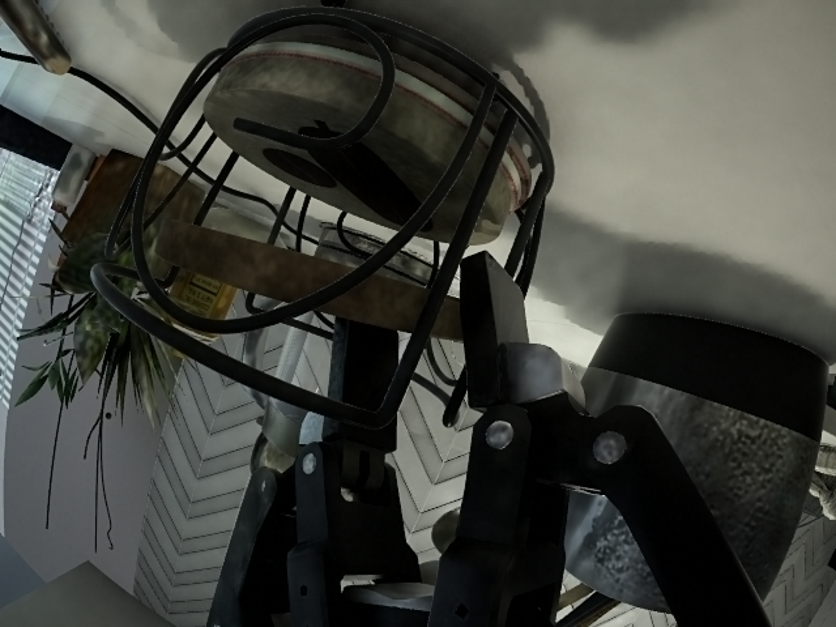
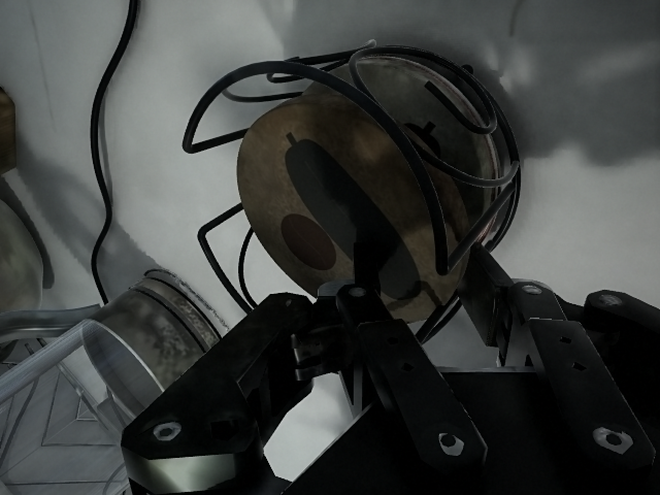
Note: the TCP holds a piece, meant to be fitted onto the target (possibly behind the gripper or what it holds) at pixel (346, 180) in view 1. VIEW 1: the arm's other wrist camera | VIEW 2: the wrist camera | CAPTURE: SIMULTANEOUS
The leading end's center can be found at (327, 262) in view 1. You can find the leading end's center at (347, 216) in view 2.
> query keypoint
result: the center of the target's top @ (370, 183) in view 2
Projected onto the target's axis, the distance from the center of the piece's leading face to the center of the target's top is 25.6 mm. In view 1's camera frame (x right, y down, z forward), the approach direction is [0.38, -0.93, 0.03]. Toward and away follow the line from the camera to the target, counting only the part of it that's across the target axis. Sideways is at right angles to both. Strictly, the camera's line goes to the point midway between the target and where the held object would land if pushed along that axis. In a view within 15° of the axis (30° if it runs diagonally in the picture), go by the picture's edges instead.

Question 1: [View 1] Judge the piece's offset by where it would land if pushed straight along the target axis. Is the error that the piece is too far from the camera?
No
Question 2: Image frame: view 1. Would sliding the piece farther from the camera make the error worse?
No
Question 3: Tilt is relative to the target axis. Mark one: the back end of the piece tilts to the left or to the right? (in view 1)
right
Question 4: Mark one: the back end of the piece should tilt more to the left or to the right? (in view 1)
left
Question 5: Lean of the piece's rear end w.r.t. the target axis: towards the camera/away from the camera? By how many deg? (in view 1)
Away, 3°
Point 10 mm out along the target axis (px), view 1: (333, 209)
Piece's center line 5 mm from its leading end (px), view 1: (322, 278)
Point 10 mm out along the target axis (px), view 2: (358, 192)
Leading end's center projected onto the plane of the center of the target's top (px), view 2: (379, 191)
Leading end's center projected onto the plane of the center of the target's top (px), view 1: (361, 185)
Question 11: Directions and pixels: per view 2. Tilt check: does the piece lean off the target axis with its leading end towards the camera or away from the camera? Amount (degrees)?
Towards, 4°
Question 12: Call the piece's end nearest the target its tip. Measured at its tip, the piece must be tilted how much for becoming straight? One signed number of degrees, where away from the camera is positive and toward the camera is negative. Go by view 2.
+4°
